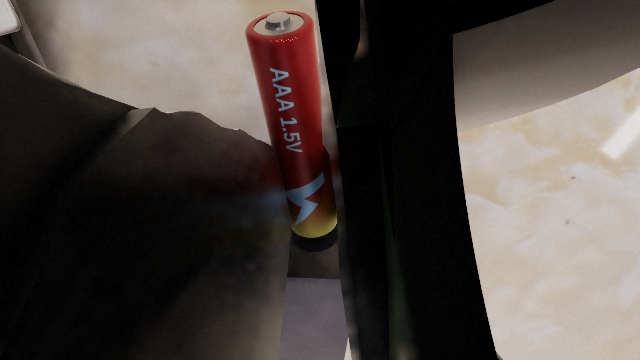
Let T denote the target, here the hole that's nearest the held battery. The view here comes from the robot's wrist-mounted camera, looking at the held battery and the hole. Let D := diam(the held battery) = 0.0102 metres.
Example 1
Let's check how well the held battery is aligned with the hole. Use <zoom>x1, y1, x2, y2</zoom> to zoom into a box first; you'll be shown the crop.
<zoom>190, 60, 440, 310</zoom>
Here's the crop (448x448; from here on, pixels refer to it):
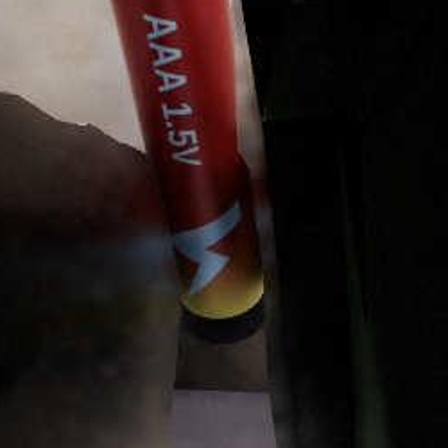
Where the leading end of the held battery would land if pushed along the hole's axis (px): (221, 317)
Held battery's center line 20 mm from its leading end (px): (198, 156)
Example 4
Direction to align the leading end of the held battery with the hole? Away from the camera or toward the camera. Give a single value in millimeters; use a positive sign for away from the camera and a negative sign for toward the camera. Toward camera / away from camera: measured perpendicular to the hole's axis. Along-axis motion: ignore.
+1.8
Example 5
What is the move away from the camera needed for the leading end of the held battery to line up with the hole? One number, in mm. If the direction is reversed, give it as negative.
+1.8
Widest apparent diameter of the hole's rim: 92 px
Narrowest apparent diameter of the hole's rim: 73 px
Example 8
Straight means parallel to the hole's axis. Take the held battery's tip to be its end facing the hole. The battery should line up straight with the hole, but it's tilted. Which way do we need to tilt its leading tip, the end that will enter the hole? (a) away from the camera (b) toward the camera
a
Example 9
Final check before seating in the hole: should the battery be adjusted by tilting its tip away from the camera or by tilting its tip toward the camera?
It should be adjusted by tilting its tip 1.9° away from the camera.
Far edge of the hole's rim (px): (222, 271)
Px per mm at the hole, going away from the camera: 6.4
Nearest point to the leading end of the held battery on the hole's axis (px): (222, 276)
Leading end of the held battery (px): (222, 288)
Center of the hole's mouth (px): (221, 306)
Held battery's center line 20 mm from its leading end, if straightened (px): (227, 160)
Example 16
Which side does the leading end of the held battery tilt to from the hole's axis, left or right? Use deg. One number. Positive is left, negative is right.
-8.3
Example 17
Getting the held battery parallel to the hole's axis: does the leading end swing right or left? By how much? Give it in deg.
8.3 degrees left
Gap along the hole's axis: 5.7 mm
